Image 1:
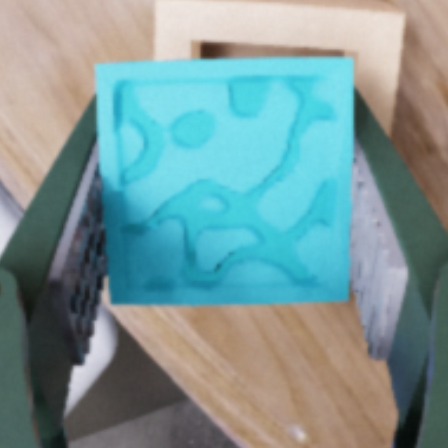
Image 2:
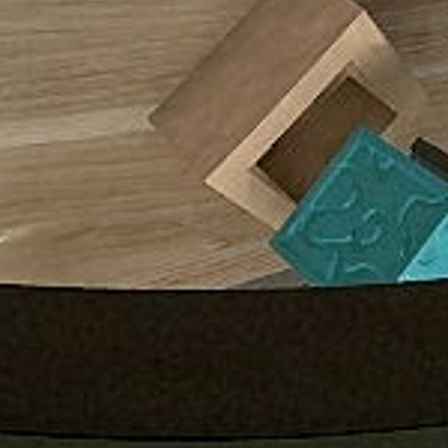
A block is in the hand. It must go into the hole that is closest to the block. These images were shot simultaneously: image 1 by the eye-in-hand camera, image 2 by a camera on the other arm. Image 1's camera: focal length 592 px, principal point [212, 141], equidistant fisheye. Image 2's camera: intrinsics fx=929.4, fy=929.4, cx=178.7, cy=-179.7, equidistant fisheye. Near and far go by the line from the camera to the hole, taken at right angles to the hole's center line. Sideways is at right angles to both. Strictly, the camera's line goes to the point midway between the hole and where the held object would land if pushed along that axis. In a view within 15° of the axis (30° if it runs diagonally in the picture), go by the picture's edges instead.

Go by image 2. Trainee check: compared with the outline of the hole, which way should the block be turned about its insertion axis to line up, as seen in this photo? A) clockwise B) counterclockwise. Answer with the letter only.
A
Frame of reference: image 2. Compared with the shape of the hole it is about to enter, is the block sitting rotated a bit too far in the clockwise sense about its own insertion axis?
No
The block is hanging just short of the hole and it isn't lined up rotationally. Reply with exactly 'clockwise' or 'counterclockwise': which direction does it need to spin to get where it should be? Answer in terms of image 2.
clockwise
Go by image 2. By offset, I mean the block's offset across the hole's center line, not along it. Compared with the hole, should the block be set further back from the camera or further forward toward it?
Further back
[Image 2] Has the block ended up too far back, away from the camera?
No
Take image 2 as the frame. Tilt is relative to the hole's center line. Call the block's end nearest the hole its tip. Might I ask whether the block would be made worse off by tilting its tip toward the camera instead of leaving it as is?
No
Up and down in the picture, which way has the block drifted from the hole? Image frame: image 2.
Down
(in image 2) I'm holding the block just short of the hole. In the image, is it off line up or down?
down
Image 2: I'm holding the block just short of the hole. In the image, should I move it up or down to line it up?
up
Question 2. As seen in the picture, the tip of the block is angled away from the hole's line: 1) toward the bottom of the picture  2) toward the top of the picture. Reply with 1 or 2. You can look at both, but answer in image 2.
1
